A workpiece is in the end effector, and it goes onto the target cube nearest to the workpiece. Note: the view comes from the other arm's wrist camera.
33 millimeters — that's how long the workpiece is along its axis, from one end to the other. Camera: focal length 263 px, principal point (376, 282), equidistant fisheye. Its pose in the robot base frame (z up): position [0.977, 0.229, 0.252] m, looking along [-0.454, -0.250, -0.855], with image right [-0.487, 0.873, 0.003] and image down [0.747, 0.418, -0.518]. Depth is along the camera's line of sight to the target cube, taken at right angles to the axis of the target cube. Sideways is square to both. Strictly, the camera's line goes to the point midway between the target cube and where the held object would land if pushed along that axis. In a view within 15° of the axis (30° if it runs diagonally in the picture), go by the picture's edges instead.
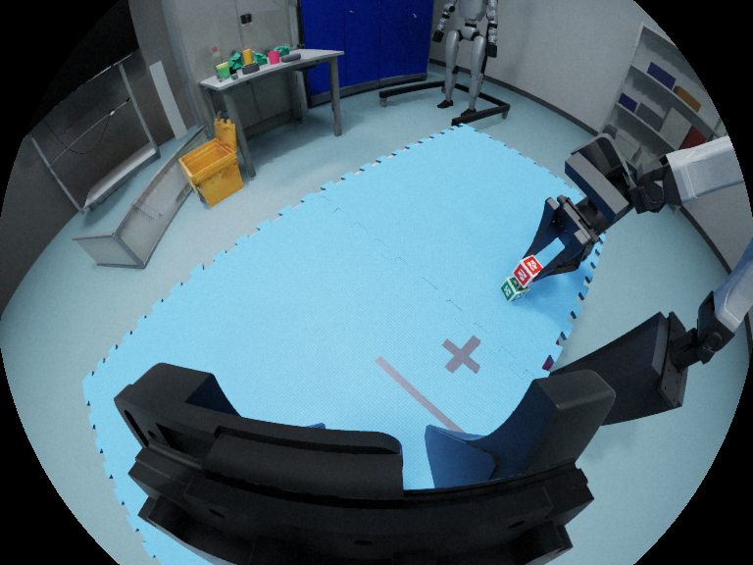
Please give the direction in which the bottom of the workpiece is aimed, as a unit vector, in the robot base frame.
[0.00, 0.01, -1.00]
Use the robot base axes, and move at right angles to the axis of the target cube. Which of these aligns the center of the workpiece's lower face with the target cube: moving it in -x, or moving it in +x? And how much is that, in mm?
+x, 2 mm
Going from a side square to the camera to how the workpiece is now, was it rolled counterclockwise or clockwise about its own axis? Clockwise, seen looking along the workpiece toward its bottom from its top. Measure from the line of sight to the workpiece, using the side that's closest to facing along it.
clockwise
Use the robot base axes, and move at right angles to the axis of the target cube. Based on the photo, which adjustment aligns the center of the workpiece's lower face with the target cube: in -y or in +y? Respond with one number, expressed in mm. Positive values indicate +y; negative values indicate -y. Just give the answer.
-1
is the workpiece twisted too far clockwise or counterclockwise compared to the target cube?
counterclockwise
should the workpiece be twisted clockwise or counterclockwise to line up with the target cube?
clockwise
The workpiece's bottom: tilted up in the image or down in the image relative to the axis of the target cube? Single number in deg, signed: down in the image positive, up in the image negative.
1
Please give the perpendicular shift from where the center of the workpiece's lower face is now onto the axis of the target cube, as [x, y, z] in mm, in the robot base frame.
[2.1, -0.8, 0.0]
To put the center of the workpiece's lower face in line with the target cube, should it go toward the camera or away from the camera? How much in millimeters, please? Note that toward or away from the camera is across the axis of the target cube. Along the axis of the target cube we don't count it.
Unclear from this view: somewhere between 9 mm toward and 1 mm away. I'd look again from closer, or from another side.
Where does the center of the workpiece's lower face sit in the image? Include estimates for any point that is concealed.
(523, 276)
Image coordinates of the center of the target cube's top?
(518, 283)
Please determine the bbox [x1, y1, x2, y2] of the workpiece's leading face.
[511, 265, 535, 288]
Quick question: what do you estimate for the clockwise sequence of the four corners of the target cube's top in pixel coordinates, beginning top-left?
(506, 277), (520, 273), (530, 289), (516, 294)
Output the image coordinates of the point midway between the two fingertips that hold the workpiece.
(526, 272)
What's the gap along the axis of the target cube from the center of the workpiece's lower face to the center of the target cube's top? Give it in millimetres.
18 mm
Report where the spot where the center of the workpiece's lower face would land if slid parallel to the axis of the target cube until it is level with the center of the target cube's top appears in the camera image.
(519, 282)
